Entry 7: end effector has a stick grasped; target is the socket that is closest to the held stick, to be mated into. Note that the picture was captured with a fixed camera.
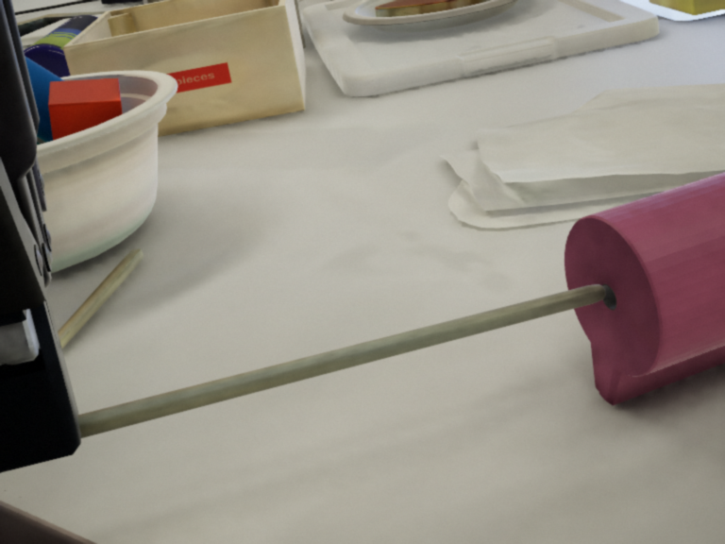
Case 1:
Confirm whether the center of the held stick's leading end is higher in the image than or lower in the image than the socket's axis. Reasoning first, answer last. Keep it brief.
Leading end at (603, 291), socket at (608, 297)
Gap along the axis ≈ 0.8 mm
Pushed straight in, it lands at (605, 290)
Its miss has a component of 7.5 px toward the top of the picture
Scale that way ≈ 4.13 px/mm
Offset = 7.5 / 4.13 = 1.8 mm
So: higher
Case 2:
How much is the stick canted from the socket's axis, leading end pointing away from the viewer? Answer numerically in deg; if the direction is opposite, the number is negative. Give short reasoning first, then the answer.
Leading end at (603, 291)
50 mm back along its center line: (409, 341)
If it were straight, that would be at (417, 355)
The difference has a component of 3.5 px away from the viewer
At about 1.25 px/mm, that's 3.5 / 1.25 = 2.8 mm
Its rear end leans asin(2.8 / 50) = 3° that way, so its leading end points toward the viewer
So: -3
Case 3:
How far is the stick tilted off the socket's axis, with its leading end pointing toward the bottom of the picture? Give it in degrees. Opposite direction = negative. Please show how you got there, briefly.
Leading end at (603, 291)
50 mm back along its center line: (409, 341)
If it were straight, that would be at (417, 355)
The difference has a component of 15.9 px toward the top of the picture
At about 4.33 px/mm, that's 15.9 / 4.33 = 3.7 mm
Its rear end leans asin(3.7 / 50) = 4° that way, so its leading end points toward the bottom of the picture
So: 4
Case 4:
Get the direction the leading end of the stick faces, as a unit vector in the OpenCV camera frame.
[0.95, -0.23, 0.20]
